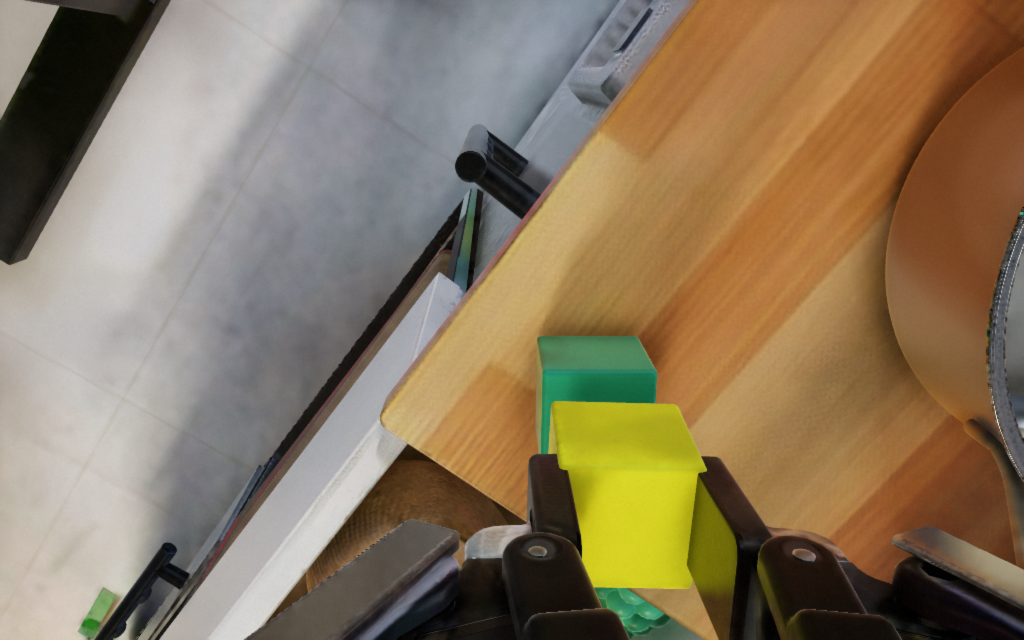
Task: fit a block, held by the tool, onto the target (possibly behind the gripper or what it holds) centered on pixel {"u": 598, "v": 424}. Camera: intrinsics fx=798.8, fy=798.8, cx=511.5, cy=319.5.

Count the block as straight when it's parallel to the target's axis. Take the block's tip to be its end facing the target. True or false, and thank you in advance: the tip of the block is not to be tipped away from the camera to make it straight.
False
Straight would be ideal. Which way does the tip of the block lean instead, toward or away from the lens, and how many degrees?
Toward the lens, 3°
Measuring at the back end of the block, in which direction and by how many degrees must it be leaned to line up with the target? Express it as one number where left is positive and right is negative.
-2°
